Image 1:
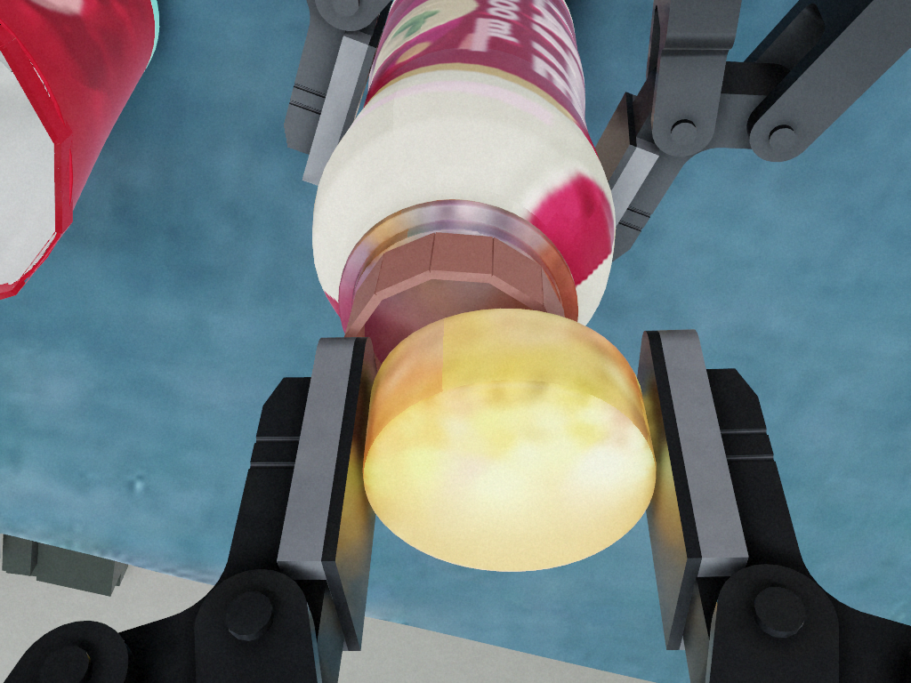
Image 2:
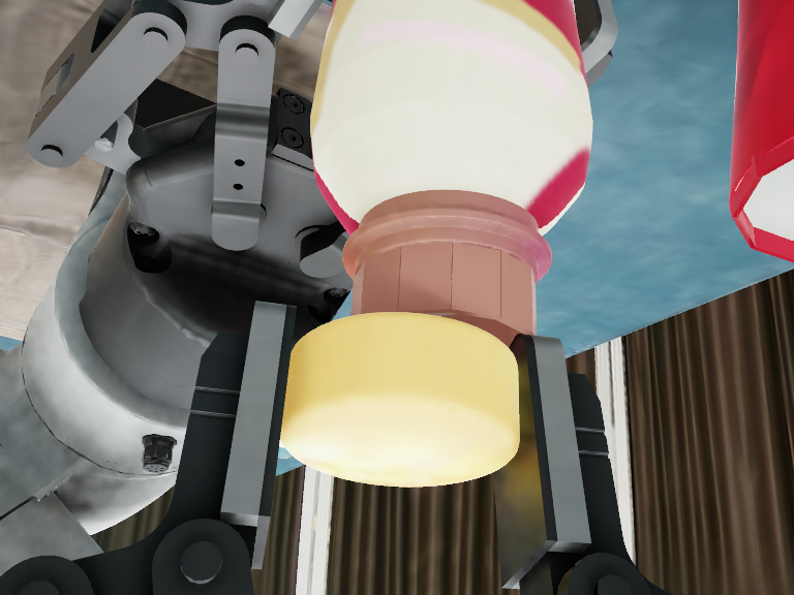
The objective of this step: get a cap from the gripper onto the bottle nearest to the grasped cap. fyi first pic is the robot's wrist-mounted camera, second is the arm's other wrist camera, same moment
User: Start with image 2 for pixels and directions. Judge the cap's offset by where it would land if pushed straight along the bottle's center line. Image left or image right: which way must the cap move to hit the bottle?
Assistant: Image right

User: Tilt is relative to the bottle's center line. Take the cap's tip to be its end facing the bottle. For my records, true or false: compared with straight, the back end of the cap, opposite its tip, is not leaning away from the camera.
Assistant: True

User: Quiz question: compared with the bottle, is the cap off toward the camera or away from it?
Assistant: Toward it

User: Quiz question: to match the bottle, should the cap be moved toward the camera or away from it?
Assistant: Away from it
